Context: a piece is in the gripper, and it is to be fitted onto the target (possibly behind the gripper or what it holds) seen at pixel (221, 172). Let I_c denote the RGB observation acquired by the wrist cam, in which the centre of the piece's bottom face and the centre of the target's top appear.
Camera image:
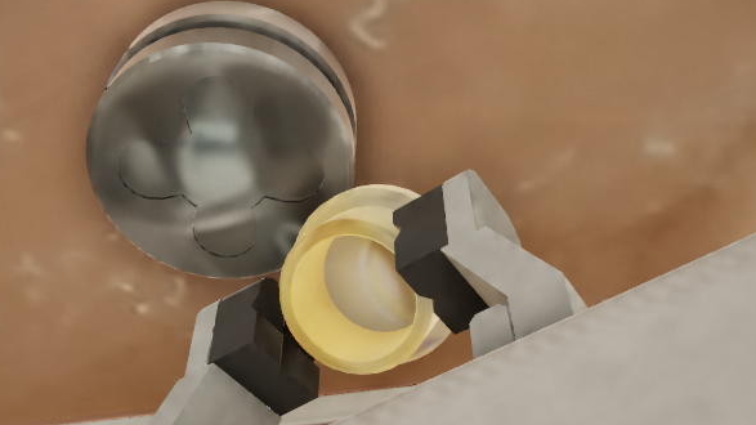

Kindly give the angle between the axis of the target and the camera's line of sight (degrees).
28
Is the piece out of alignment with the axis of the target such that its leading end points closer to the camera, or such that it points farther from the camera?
farther
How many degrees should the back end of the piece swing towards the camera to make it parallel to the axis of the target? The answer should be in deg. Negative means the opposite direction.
-16
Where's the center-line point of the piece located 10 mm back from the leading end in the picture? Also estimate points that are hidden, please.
(366, 286)
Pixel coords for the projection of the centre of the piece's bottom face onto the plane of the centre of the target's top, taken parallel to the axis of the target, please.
(380, 241)
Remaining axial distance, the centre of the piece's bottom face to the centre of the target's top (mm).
11.1 mm
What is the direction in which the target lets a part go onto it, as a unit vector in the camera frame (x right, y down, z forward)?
[-0.07, -0.50, 0.86]
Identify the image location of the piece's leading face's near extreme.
(401, 187)
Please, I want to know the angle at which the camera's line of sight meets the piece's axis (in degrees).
22
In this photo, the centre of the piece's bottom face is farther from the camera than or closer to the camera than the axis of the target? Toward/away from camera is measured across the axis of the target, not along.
farther
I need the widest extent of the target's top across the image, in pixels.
273
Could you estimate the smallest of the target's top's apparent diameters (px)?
234
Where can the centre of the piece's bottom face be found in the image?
(382, 272)
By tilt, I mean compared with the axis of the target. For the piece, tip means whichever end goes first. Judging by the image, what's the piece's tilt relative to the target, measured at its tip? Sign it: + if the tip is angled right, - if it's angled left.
20°
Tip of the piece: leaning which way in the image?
Right
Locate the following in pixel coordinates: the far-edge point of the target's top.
(217, 282)
